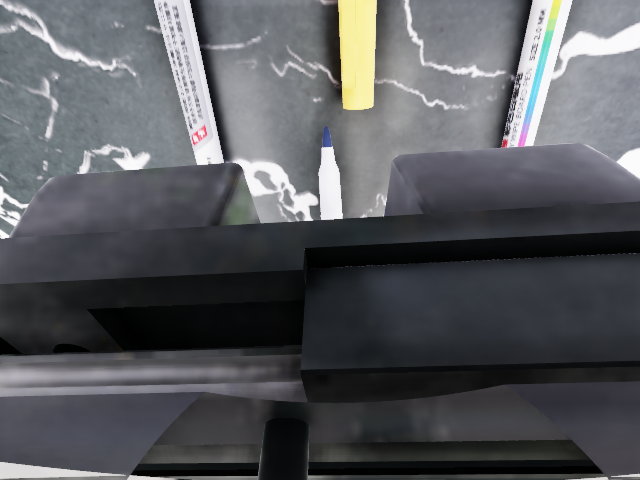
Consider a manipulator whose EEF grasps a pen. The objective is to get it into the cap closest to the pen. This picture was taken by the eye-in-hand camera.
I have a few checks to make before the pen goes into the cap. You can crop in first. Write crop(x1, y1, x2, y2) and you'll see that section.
crop(250, 90, 400, 240)
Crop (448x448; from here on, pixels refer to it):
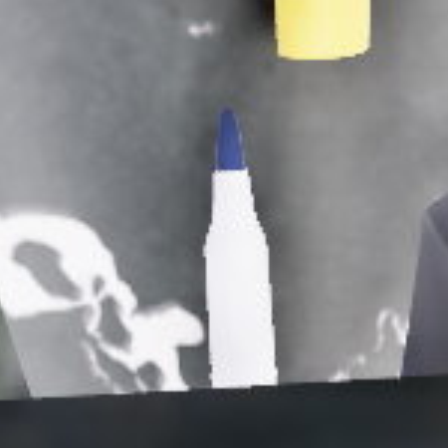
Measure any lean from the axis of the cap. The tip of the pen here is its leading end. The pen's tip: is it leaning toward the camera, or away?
away
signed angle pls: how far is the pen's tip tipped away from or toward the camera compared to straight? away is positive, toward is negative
+13°
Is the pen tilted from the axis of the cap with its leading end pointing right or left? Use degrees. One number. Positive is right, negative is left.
-1
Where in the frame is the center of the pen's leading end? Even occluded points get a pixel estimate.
(227, 108)
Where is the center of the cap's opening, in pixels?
(322, 50)
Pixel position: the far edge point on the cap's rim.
(320, 43)
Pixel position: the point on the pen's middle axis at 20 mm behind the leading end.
(237, 270)
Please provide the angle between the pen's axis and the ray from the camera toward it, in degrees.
89
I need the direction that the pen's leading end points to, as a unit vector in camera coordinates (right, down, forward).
[-0.07, -0.95, -0.31]
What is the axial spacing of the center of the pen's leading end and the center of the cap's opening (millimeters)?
6
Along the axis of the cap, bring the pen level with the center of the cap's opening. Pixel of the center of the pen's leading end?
(224, 58)
